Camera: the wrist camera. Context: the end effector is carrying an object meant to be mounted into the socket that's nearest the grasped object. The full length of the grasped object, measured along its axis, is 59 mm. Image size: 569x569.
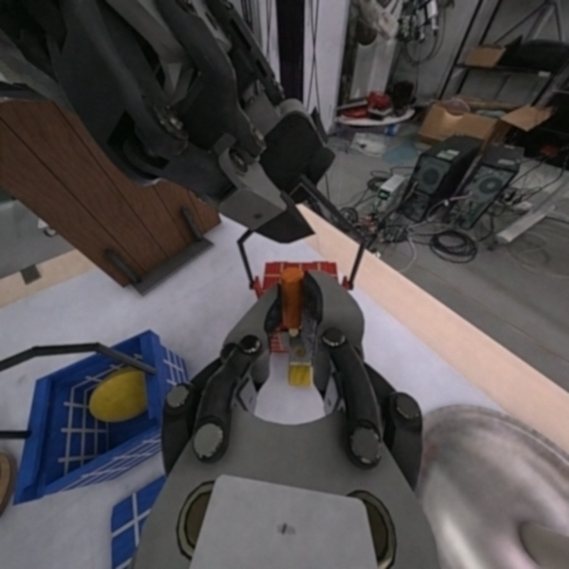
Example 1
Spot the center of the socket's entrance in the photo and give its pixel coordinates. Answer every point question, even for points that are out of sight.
x=300, y=351
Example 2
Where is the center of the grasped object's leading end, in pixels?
x=293, y=334
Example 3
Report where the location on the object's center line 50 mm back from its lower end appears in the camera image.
x=292, y=285
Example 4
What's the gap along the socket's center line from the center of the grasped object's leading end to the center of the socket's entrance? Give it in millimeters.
20 mm
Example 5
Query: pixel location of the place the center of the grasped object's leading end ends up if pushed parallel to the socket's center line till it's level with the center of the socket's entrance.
x=294, y=343
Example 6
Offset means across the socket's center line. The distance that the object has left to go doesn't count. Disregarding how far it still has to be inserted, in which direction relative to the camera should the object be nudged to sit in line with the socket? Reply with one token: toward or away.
toward
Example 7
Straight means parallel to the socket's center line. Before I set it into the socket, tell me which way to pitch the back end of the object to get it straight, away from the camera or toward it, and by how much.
Toward the camera by 11°
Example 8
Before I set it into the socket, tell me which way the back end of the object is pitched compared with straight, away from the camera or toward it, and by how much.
Away from the camera by 11°
